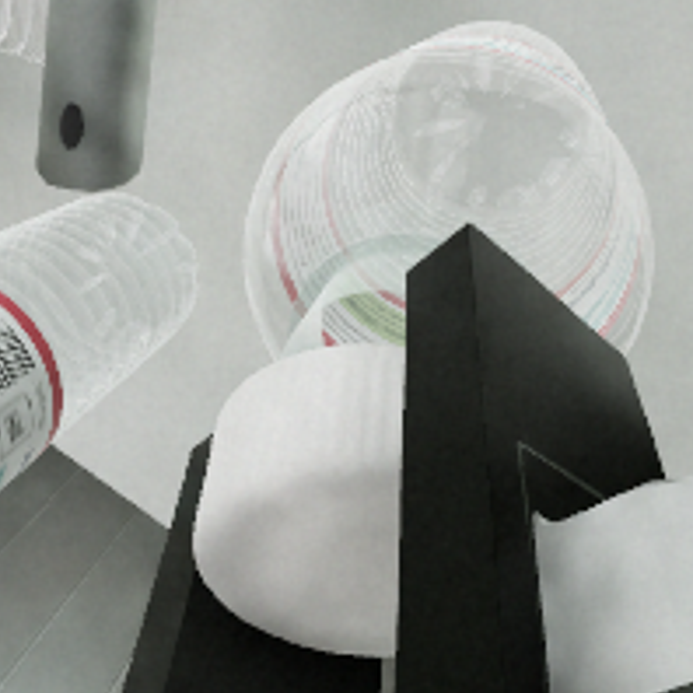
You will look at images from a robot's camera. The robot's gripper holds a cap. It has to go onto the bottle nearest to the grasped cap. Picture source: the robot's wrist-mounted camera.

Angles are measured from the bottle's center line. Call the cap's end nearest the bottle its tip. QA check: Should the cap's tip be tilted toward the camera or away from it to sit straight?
The tip should be tilted 15° away from the camera.

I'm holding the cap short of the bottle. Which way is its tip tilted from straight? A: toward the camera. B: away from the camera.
A

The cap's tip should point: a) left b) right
b

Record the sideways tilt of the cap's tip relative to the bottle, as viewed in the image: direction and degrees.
Left, 14°

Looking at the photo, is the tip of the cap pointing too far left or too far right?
It's pointing too far left.
